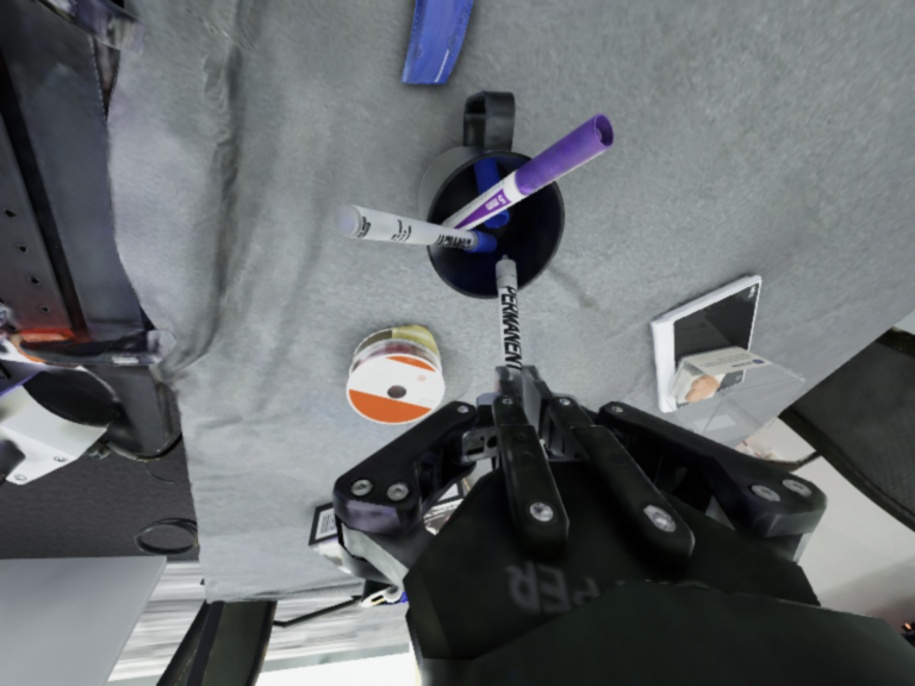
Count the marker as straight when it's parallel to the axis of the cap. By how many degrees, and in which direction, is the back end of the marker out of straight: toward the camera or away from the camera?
10.5°, toward the camera
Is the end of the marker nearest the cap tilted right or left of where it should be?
right
